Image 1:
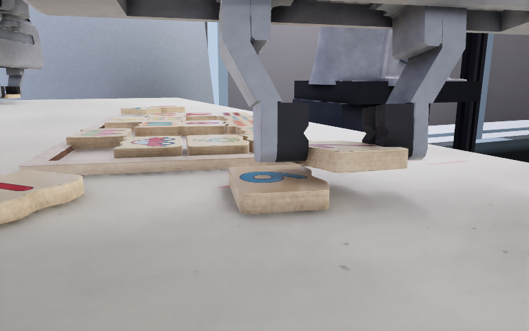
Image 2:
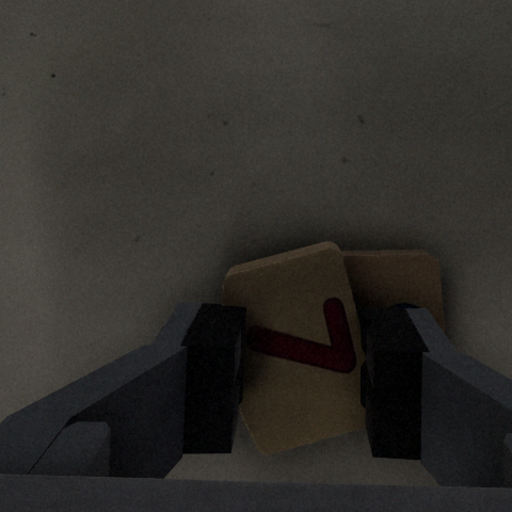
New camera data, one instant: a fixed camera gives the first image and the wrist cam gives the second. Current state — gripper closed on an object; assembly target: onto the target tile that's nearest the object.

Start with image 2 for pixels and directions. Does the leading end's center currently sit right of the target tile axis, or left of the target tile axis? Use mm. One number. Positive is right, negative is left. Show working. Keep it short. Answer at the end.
Leading end at (296, 334), target tile at (386, 335)
Gap along the axis ≈ 4.2 mm
Pushed straight on, it lands at (296, 326)
Its miss has a component of 83.6 px left
Scale that way ≈ 4.29 px/mm
Offset = 83.6 / 4.29 = 19.5 mm
=> -19.5
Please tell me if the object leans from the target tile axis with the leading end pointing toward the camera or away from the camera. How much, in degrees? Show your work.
Leading end at (296, 334)
10 mm back along its center line: (296, 362)
If it were straight, that would be at (297, 357)
The difference has a component of 3.8 px away from the camera
At about 5.68 px/mm, that's 3.8 / 5.68 = 0.7 mm
Its tail end leans asin(0.7 / 10) = 4° that way, so its leading end points toward the camera
=> toward, 4°
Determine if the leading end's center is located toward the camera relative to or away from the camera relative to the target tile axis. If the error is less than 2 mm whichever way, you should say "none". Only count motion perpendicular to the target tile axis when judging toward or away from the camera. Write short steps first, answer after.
Image 2: leading end at (296, 334), target tile at (386, 335)
Image 1: leading end at (341, 163), target tile at (276, 176)
Let g be the gap along the axis, d the offset away from image 2's camera, and s the offset to the right in image 2
s ≈ -19.5 mm
In image 2 it looks -9.5 mm out along the axis: 0.43 g + 0.88 d + 0.2 s = -9.5
In image 1 it looks 4.6 mm out along the axis: 0.97 g + 0.21 d - 0.12 s = 4.6
Solving: g = 4.1 mm, d = -8.4 mm
=> toward
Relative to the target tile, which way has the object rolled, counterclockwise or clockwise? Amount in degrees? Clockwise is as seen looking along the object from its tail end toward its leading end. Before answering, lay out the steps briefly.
Across its leading end, its midline runs from (234, 351) to (357, 317)
Matched to the target tile, that would run from (233, 335) to (359, 334)
So it's rolled about 14° counterclockwise
=> counterclockwise, 14°
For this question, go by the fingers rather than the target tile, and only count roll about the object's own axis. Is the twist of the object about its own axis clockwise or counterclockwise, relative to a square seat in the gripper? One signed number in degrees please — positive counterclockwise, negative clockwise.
16
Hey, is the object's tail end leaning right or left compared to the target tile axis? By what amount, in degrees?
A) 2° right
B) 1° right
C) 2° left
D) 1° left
C
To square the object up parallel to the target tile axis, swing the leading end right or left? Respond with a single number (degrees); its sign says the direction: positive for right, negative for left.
-2
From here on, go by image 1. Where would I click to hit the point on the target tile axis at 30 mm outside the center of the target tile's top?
(277, 81)
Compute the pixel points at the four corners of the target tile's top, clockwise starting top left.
(227, 166), (302, 163), (338, 189), (239, 194)
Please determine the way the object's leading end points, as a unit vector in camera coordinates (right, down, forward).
[-0.01, 0.99, 0.13]
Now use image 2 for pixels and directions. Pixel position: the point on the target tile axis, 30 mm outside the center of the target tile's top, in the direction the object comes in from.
(437, 425)
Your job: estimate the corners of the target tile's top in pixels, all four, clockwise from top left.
(324, 255), (439, 253), (453, 422), (328, 425)
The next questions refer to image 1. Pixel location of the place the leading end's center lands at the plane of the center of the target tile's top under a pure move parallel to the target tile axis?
(340, 175)
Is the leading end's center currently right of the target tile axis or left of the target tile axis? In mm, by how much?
right, 20.8 mm
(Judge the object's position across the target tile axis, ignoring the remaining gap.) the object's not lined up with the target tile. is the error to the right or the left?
to the right
